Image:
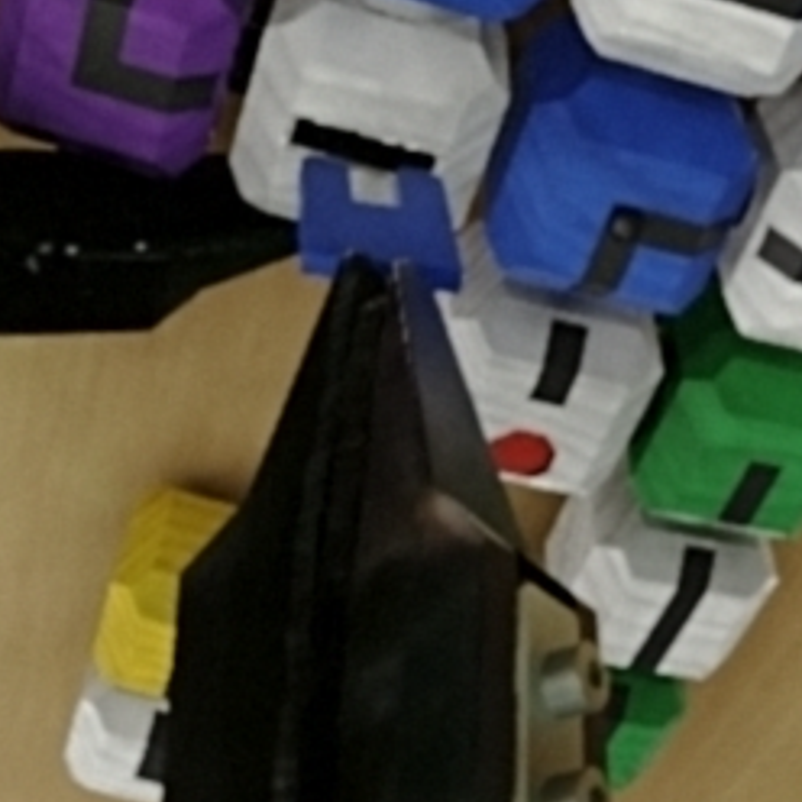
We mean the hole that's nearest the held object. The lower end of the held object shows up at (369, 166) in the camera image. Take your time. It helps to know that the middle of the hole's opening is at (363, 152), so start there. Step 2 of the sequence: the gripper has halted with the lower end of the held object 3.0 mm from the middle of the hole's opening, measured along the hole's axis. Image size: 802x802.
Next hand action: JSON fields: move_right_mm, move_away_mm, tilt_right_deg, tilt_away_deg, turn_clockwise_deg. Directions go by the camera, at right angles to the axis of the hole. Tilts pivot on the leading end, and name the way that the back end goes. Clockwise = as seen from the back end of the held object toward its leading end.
{"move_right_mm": -0.9, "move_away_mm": -0.1, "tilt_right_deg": -7, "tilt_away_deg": 2, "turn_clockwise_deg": 5}
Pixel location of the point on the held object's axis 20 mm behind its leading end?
(381, 261)
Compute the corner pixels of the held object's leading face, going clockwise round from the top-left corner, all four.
(304, 148), (436, 167), (432, 183), (301, 164)
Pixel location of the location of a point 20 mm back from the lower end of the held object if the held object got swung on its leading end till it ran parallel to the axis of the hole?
(355, 264)
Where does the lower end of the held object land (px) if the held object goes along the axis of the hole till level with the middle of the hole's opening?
(370, 153)
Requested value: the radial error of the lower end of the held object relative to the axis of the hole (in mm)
0.9 mm
